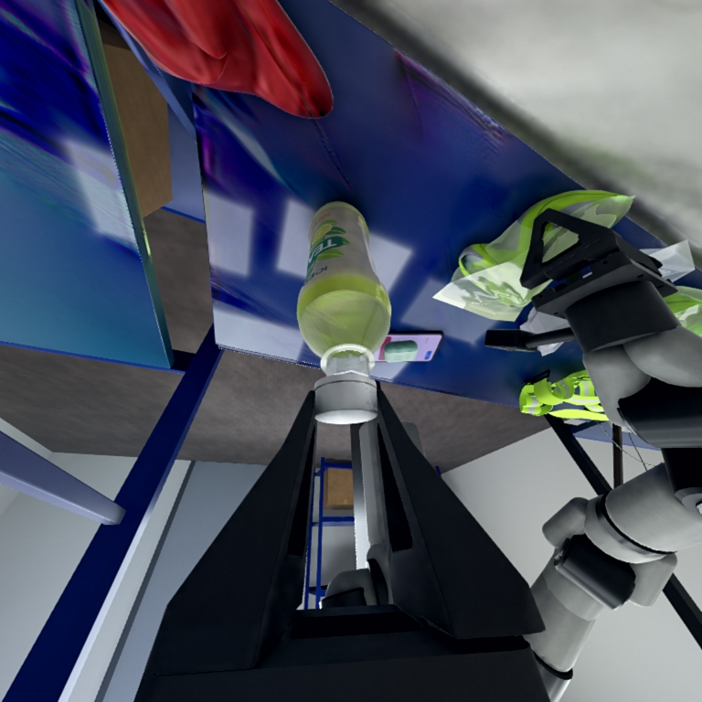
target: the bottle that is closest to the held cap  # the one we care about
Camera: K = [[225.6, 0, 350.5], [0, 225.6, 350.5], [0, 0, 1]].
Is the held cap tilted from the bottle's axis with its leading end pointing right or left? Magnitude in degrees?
Right, 1 deg
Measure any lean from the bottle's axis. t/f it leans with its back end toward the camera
false
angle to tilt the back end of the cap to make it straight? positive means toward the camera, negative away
+14°
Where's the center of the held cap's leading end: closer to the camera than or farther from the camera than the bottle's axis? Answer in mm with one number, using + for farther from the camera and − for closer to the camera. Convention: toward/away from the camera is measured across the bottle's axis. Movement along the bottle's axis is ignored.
-6.9
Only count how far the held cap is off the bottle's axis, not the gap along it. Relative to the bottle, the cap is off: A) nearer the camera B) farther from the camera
A
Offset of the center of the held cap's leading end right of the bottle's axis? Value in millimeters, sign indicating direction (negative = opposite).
-1.9
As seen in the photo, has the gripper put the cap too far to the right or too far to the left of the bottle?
It has put it too far to the left.
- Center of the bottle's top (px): (349, 384)
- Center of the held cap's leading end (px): (345, 385)
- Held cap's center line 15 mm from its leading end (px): (346, 415)
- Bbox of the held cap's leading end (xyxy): [314, 373, 375, 395]
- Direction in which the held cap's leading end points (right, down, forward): [-0.04, -0.88, 0.48]
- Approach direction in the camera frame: [-0.05, -0.74, 0.68]
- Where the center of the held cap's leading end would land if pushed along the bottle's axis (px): (345, 376)
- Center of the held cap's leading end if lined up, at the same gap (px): (349, 392)
